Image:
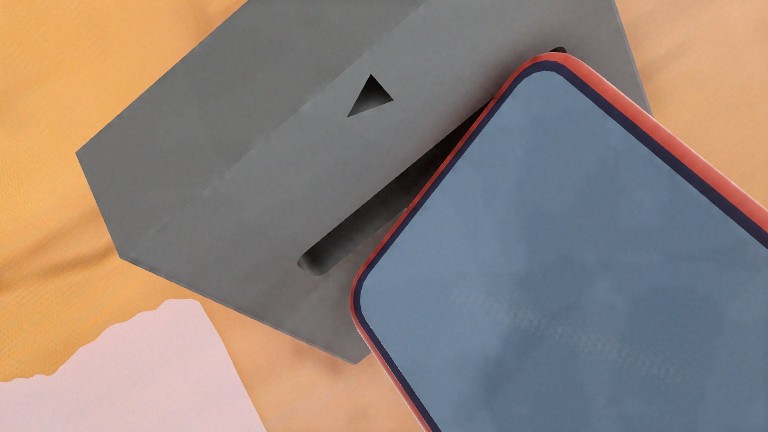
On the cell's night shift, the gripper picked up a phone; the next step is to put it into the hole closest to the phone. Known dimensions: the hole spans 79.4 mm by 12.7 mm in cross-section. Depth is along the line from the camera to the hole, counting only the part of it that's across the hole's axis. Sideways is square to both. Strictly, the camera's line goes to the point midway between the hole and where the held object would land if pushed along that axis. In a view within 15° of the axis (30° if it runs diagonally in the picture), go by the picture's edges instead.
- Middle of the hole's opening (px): [433, 166]
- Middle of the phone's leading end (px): [443, 178]
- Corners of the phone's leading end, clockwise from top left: [524, 51], [548, 68], [374, 286], [345, 280]
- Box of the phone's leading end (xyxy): [345, 51, 548, 286]
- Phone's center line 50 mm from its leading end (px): [583, 333]
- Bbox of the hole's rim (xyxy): [291, 40, 574, 279]
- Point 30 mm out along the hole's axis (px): [505, 258]
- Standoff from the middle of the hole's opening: 5.6 mm
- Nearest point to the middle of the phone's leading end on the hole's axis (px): [446, 182]
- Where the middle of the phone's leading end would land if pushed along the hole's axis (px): [431, 162]

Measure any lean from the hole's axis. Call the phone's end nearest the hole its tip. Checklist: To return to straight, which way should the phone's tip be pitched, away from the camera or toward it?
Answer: The tip should be pitched 4° toward the camera.

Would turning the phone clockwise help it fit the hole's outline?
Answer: Yes.

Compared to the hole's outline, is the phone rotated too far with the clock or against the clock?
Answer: against

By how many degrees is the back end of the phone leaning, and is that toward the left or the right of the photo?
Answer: 3°, toward the right.

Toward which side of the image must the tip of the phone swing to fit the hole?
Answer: Right
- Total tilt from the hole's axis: 5°
